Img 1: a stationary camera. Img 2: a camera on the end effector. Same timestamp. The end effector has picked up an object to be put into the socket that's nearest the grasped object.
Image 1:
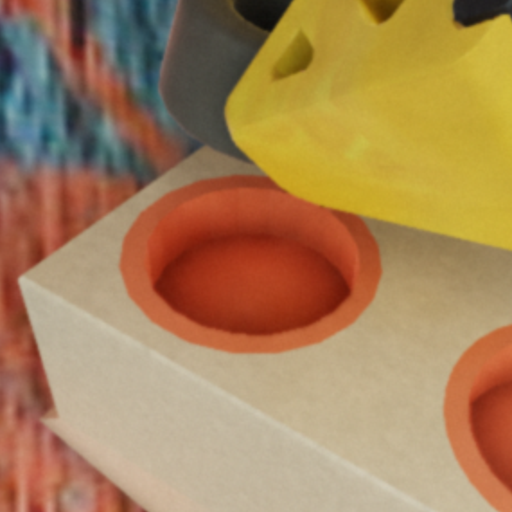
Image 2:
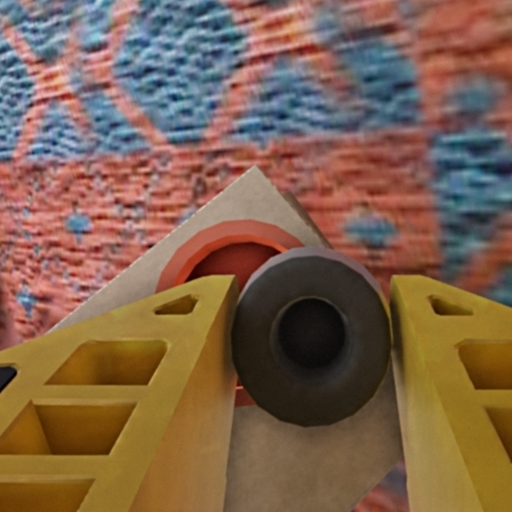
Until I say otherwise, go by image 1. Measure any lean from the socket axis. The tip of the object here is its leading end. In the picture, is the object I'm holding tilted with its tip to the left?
Yes
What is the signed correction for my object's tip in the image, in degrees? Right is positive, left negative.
10°
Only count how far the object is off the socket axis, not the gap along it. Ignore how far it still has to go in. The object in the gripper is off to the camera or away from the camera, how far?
Away from the camera, 13.6 mm.
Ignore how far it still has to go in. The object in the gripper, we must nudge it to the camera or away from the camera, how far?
To the camera, 13.6 mm.
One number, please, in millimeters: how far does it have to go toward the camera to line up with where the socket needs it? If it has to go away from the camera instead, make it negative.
+13.6 mm
